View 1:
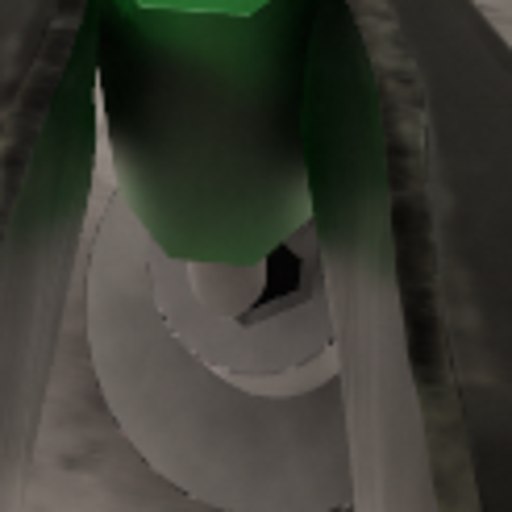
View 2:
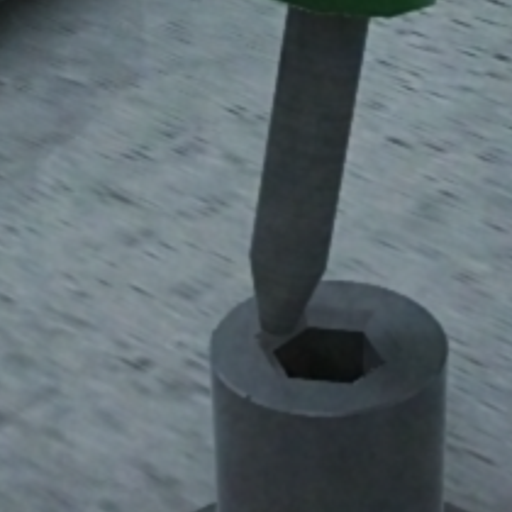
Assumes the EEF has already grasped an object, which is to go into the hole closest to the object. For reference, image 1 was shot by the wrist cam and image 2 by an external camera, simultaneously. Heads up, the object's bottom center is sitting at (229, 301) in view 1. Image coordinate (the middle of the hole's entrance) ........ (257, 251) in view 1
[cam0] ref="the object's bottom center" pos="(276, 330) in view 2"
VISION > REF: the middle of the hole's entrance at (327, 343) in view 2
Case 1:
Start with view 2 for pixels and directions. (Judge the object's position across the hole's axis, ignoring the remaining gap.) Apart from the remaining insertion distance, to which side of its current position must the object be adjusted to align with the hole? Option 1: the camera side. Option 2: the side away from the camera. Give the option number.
2
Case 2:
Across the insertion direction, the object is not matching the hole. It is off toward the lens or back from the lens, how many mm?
Toward the lens, 3 mm.
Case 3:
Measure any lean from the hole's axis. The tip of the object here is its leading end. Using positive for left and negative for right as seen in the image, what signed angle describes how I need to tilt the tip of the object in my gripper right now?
-10°
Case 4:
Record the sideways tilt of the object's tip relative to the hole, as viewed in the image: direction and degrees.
Left, 10°
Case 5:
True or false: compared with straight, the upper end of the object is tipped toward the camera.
False
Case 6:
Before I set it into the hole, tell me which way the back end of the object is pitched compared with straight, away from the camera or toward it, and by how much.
Away from the camera by 9°
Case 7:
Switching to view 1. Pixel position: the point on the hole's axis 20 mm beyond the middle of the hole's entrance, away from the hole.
(241, 220)
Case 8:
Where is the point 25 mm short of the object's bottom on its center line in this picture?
(224, 197)
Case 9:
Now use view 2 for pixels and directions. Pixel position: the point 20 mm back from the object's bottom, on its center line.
(310, 122)
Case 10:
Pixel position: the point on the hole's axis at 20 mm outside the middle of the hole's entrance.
(325, 153)
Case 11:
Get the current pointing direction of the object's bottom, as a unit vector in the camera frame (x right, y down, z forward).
[-0.11, 0.89, 0.44]
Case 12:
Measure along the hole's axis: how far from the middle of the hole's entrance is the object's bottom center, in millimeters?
3 mm
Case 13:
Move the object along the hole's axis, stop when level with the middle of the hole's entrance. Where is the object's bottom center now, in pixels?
(277, 361)
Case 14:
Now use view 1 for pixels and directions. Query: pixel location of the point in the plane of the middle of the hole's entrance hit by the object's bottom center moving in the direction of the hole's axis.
(232, 305)
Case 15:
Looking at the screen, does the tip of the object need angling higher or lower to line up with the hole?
Higher
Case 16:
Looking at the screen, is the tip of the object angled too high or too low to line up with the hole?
Too low
